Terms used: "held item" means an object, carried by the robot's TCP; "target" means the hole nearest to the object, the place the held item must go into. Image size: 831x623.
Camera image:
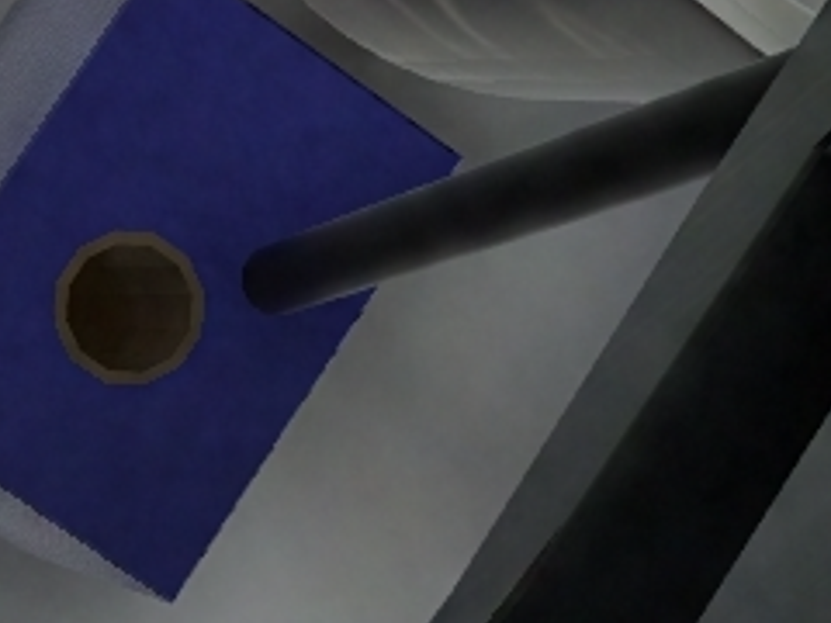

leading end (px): (275,280)
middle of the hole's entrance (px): (129,307)
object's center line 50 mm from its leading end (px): (650,149)
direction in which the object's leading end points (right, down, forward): [-0.36, 0.17, 0.92]
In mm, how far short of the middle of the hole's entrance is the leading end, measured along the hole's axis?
Unclear when looking along the axis: probably 0 to 12 mm. A side view would settle it.
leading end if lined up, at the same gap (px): (138,308)
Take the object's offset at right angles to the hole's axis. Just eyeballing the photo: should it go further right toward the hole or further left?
It should go further left.
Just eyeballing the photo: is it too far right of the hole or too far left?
It's too far right.
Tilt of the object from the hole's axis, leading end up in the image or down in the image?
down
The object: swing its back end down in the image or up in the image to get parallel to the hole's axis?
down
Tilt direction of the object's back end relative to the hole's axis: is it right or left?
right
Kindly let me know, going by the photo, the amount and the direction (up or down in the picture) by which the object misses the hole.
Up, 2 mm
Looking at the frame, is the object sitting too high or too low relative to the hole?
Too high
